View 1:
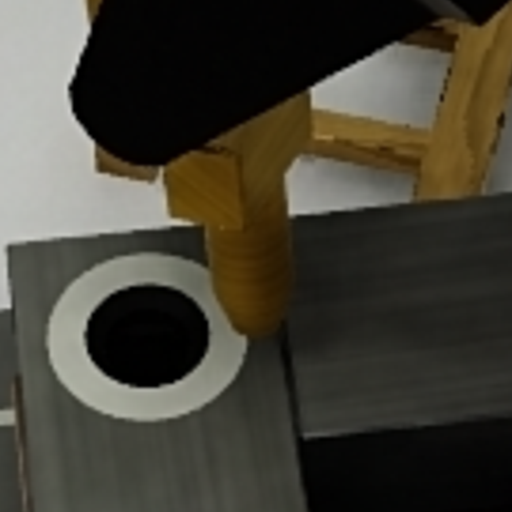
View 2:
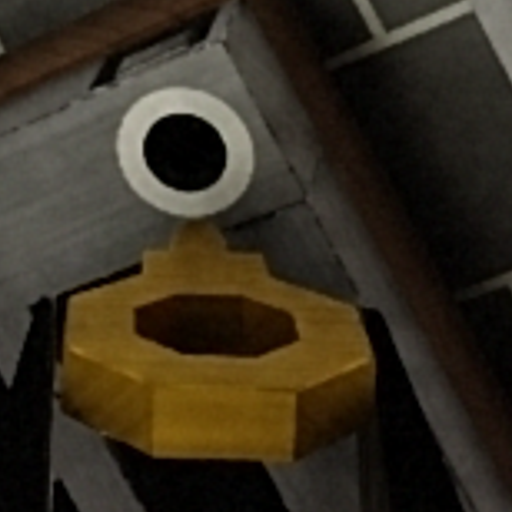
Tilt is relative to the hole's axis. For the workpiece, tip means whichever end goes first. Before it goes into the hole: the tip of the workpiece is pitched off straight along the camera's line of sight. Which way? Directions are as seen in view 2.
Away from the lens

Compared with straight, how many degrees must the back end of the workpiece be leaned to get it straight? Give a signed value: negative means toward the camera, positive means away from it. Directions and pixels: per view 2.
+15°

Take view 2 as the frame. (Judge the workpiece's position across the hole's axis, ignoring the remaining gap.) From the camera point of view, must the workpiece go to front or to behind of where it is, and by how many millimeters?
To front, 6.9 mm

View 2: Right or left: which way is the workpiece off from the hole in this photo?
It's off to the right.

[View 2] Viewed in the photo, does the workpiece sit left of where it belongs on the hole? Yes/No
No

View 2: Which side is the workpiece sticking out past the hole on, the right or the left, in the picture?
right

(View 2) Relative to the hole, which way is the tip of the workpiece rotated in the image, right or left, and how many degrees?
Left, 9 degrees
